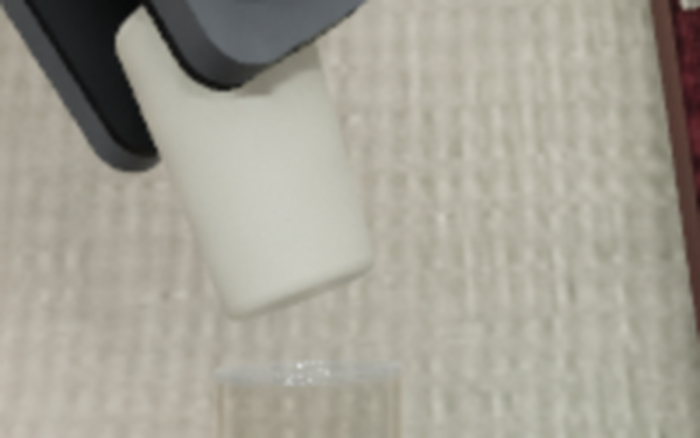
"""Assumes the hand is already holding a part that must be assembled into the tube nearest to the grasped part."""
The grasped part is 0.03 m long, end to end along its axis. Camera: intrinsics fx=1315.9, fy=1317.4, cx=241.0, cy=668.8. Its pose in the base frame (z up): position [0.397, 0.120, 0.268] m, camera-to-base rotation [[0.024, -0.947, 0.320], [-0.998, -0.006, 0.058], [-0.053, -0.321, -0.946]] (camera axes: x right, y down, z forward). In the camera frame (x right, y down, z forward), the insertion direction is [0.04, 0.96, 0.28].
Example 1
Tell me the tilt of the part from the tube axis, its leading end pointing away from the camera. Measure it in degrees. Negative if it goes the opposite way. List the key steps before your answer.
If it were straight, the part would be seen about 89° from end-on
It's seen about 94° from end-on
Its rear end leans 94 - 89 = 5° away from the camera, so its leading end points towards the camera
Answer: -5
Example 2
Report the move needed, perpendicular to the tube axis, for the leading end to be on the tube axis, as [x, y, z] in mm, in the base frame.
[0.4, -0.3, -0.6]
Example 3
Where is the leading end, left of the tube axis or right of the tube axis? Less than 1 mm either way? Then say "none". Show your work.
Leading end at [303, 297], tube at [307, 366]
Gap along the axis ≈ 7.0 mm
Pushed straight in, it lands at [305, 366]
Its miss has a component of 2.5 px left
Scale that way ≈ 9.52 px/mm
Offset = 2.5 / 9.52 = 0.3 mm
Answer: none
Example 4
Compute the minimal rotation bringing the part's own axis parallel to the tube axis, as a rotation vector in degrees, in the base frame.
[11, -4, -15]
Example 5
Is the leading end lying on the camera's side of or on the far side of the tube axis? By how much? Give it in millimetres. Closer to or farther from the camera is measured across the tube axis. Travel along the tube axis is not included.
Unclear from this view: somewhere between 17.0 mm to the camera's side and 6.0 mm to the far side. A closer look or another angle would help.
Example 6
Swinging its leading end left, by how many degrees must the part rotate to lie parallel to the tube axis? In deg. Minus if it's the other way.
18
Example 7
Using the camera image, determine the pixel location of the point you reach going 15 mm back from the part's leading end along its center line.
[254, 153]
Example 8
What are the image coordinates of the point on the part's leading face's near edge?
[301, 292]
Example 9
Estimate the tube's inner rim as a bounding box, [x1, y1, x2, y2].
[223, 360, 390, 373]
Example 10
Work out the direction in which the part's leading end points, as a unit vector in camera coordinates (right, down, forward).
[0.34, 0.92, 0.18]
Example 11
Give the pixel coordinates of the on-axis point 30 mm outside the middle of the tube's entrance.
[300, 55]
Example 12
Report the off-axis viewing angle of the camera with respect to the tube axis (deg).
86
